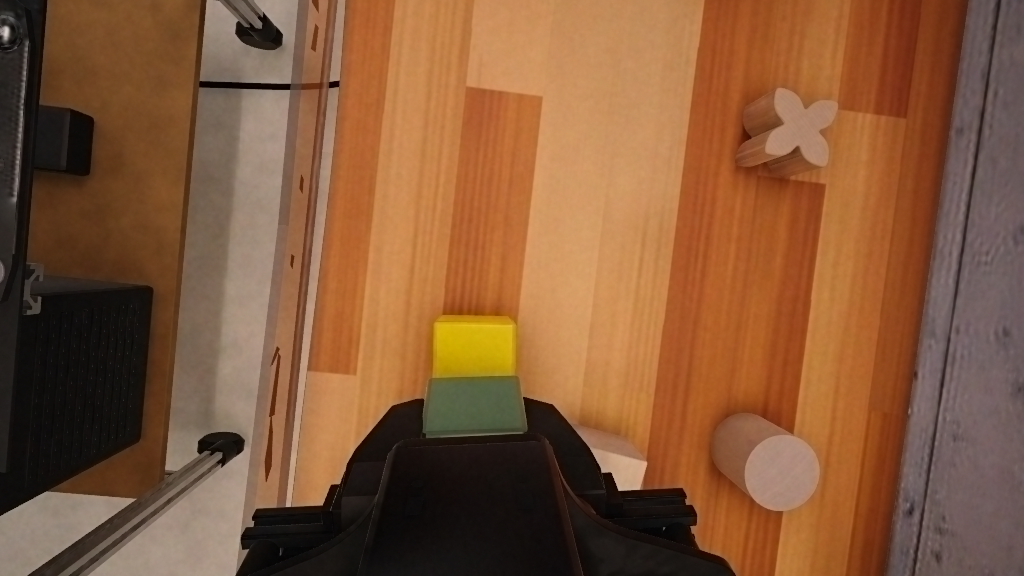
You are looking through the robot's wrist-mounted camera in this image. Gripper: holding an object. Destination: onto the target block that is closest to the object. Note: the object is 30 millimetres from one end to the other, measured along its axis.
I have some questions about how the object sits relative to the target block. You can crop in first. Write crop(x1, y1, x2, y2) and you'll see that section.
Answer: crop(350, 290, 590, 530)
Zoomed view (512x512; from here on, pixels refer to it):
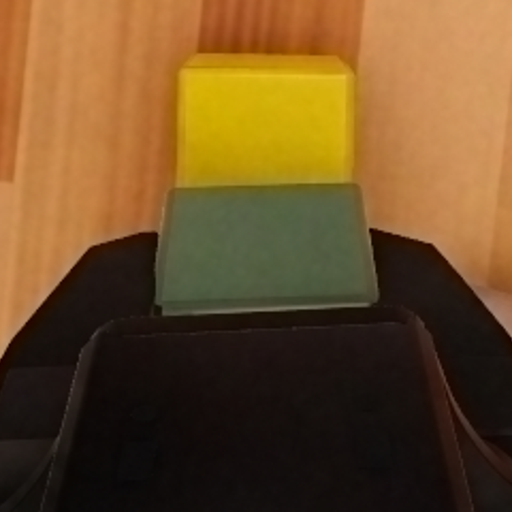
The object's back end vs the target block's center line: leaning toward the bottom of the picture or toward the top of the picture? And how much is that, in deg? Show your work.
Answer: Leading end at (266, 263)
10 mm back along its center line: (266, 305)
If it were straight, that would be at (265, 282)
The difference has a component of 24.0 px toward the bottom of the picture
At about 7.12 px/mm, that's 24.0 / 7.12 = 3.4 mm
Its back end leans asin(3.4 / 10) = 20° that way, so its leading end points toward the top of the picture
So: down, 20°
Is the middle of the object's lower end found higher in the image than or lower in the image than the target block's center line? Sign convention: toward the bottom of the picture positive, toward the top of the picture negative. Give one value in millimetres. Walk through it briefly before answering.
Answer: Leading end at (266, 263), target block at (265, 155)
Gap along the axis ≈ 18.1 mm
Pushed straight on, it lands at (266, 233)
Its miss has a component of 78.1 px toward the bottom of the picture
Scale that way ≈ 6.14 px/mm
Offset = 78.1 / 6.14 = 12.7 mm
So: 12.7
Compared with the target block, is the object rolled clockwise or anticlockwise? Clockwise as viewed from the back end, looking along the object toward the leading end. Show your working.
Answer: Across its leading end, its midline runs from (169, 266) to (361, 260)
Matched to the target block, that would run from (169, 263) to (361, 263)
So it's rolled about 2° anticlockwise
So: anticlockwise
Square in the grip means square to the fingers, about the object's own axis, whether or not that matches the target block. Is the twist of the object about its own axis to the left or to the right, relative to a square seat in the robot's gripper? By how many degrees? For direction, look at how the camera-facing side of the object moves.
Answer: 0°
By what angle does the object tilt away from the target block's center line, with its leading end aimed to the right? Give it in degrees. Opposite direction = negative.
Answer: -1
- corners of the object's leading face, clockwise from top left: (164, 183), (362, 177), (360, 338), (174, 344)
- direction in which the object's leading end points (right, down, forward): [-0.07, -0.38, 0.92]
